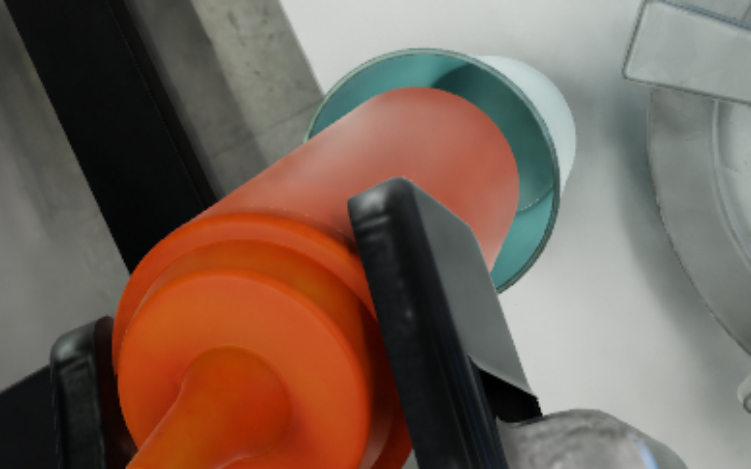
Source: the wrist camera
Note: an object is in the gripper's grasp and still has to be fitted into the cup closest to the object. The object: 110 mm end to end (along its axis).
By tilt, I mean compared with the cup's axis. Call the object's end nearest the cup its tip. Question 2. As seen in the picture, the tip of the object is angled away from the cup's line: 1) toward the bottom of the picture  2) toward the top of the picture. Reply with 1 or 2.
2
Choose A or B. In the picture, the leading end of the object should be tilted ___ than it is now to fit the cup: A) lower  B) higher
A
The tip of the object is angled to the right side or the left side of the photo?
It is angled to the left side.
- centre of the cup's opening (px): (423, 181)
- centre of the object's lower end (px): (420, 181)
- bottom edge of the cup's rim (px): (421, 305)
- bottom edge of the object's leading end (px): (421, 275)
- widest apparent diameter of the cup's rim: 256 px
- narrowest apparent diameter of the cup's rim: 244 px
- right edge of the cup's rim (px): (554, 188)
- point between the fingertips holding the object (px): (258, 275)
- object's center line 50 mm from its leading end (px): (345, 271)
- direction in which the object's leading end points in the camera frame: [0.33, -0.18, 0.93]
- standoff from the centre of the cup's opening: 3.1 mm
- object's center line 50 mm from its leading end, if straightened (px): (334, 237)
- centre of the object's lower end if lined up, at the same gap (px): (419, 183)
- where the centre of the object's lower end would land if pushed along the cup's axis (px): (424, 179)
